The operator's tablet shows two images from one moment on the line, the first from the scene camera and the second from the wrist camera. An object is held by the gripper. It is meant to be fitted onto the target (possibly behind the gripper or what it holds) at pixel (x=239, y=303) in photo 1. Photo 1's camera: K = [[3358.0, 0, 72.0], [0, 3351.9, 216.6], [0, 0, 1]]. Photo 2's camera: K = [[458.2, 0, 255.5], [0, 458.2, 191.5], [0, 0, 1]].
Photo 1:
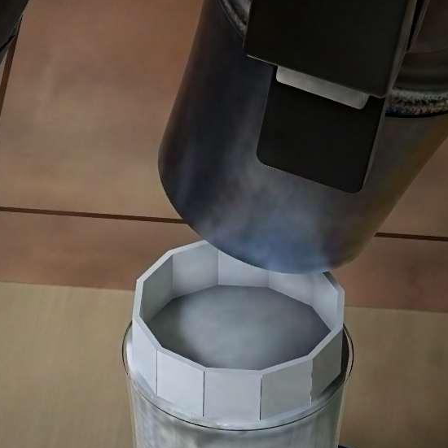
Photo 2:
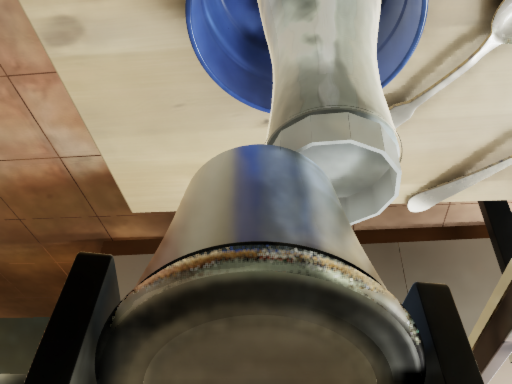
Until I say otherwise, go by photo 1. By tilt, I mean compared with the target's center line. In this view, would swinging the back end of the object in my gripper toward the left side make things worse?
No

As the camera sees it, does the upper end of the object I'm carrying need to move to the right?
No

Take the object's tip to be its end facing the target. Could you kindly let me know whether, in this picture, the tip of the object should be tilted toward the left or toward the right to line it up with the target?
The tip should be tilted toward the right.

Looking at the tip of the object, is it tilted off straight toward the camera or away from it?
Away

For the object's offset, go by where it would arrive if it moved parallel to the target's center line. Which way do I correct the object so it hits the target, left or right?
left

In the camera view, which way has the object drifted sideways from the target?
To the right

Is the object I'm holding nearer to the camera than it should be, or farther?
It's farther than it should be.

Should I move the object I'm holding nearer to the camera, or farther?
I should move it nearer.

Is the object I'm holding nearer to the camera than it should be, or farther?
It's farther than it should be.
